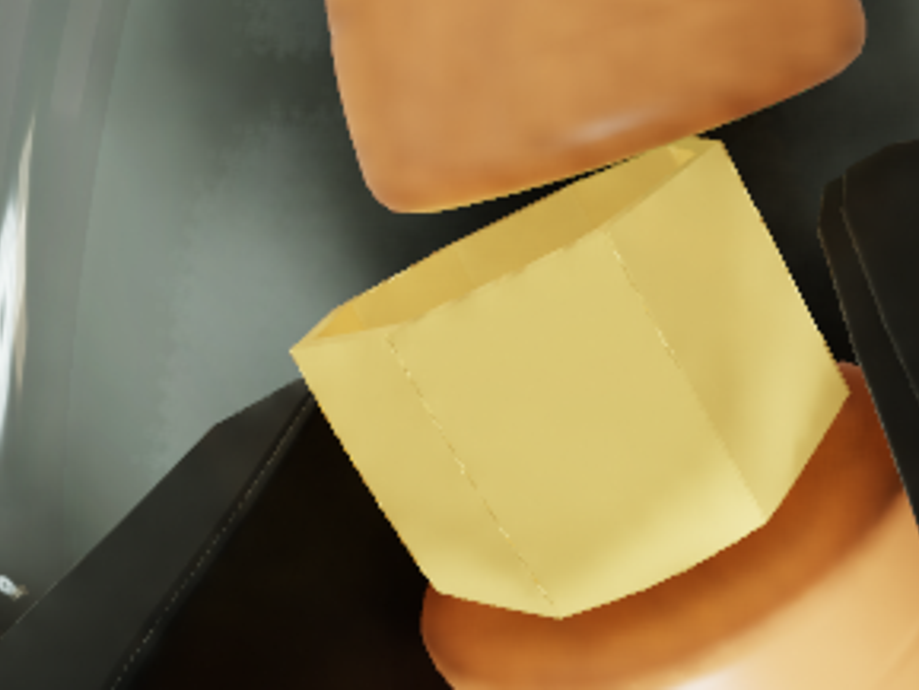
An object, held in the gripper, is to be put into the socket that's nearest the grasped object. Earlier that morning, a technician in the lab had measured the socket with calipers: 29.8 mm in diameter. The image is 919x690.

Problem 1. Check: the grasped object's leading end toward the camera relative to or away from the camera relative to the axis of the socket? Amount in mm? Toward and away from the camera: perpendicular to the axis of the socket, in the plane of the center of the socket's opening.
Can't tell exactly from this view: probably between 11.0 mm toward and 1.0 mm toward. A closer look or another angle would help.

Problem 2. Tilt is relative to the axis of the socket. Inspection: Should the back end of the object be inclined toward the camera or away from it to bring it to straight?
The back end should be inclined 2° toward the camera.

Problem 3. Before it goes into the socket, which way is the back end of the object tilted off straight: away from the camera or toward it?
The back end is tilted 2° away from the camera.

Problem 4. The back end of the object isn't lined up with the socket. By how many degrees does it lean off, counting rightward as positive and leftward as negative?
+10°

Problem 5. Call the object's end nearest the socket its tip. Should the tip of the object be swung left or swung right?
It should be swung right.

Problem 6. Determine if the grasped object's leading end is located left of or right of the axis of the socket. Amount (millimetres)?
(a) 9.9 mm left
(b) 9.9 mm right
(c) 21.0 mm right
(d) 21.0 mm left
a
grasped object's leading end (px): (504, 239)
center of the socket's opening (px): (629, 143)
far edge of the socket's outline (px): (613, 143)
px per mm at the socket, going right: 14.3
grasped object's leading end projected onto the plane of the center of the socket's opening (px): (488, 191)
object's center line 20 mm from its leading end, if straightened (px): (596, 504)
